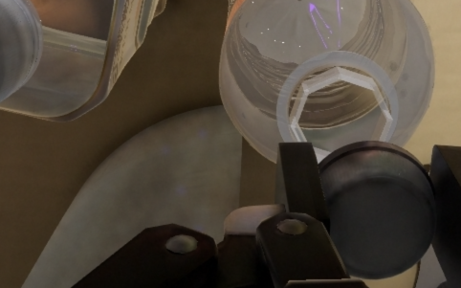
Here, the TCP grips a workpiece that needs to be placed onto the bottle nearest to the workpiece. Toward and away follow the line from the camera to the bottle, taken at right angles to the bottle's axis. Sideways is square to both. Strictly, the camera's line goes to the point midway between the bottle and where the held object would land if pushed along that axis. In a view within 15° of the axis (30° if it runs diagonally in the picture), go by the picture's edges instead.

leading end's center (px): [368, 202]
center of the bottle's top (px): [341, 123]
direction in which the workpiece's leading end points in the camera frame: [-0.01, -0.31, 0.95]
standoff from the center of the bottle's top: 17.2 mm
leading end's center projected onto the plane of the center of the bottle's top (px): [357, 173]
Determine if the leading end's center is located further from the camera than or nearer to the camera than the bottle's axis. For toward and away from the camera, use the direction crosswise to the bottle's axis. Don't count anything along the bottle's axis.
further
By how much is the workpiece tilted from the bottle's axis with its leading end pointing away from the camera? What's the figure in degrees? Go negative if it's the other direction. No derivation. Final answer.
-4
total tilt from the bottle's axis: 4°
